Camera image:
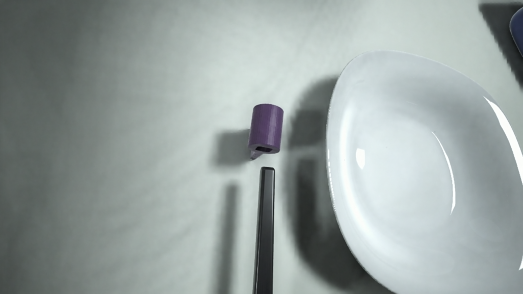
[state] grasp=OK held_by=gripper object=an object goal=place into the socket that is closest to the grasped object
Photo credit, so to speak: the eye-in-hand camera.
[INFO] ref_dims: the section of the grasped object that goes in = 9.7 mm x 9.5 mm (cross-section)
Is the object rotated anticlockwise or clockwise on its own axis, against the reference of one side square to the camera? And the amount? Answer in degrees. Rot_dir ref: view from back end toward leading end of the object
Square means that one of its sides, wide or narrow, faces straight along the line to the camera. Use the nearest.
Unclear from this view: probably between 25° clockwise and 9° anticlockwise. I'd look again from closer, or from another side.
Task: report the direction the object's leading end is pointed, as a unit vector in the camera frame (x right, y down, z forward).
[0.05, -0.96, 0.27]
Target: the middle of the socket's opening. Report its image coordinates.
[263, 149]
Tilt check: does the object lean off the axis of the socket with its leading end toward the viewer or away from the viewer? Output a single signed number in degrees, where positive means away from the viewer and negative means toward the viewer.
-1
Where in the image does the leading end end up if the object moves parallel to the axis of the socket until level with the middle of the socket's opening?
[269, 151]
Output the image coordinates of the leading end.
[267, 167]
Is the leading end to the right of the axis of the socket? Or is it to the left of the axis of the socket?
Right
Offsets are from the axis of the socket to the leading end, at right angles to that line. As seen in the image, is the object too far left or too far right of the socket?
Too far right
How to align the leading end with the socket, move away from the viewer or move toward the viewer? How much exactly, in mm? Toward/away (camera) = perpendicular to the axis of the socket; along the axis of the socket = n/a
Can't tell exactly from this view: probably between 9 mm toward and 1 mm away. A closer look or another angle would help.
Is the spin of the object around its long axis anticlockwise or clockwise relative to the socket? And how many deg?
Can't tell exactly from this view: probably between 27° clockwise and 6° anticlockwise. I'd look again from closer, or from another side.
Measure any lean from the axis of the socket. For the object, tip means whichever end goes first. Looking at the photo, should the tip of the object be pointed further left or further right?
It should be pointed further right.
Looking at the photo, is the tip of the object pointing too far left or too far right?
It's pointing too far left.
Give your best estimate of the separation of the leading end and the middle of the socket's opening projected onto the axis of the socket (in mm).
11 mm
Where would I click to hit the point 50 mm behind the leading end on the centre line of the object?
[263, 246]
